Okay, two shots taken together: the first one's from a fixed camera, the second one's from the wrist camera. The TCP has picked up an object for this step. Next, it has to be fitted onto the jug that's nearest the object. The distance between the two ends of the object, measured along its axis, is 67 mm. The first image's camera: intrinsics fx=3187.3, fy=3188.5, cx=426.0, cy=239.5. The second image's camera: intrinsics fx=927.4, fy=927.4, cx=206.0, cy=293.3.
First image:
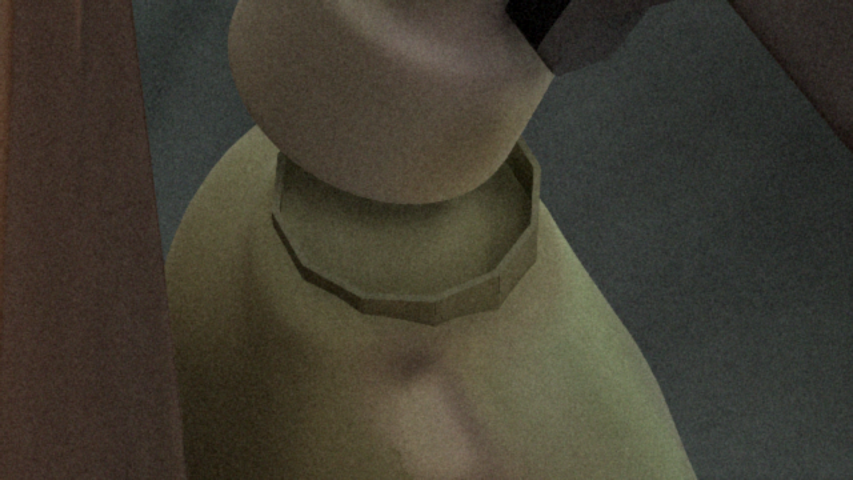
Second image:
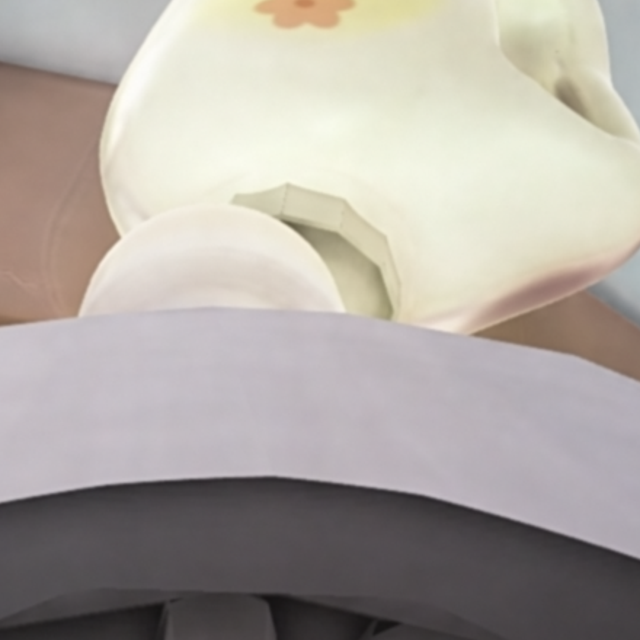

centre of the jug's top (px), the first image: (407,188)
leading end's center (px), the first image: (371,81)
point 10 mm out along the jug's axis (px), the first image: (406,157)
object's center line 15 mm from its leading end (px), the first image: (400,32)
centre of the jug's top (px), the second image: (287,309)
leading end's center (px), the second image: (212,330)
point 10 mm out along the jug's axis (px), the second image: (283,335)
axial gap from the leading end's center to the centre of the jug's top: 1.5 cm
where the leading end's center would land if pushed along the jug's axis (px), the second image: (223,292)
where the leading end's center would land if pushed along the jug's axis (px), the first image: (372,127)

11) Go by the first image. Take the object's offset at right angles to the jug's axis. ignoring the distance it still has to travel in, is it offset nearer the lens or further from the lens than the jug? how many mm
further from the lens, 14 mm

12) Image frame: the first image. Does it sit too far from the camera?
Yes.

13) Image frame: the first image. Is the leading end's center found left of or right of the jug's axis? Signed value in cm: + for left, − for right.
0.6

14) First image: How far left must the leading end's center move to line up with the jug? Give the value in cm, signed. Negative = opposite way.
-0.6

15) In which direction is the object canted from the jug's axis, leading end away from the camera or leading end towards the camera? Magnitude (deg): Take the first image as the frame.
3.4° towards

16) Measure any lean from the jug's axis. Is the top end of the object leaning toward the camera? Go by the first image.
No
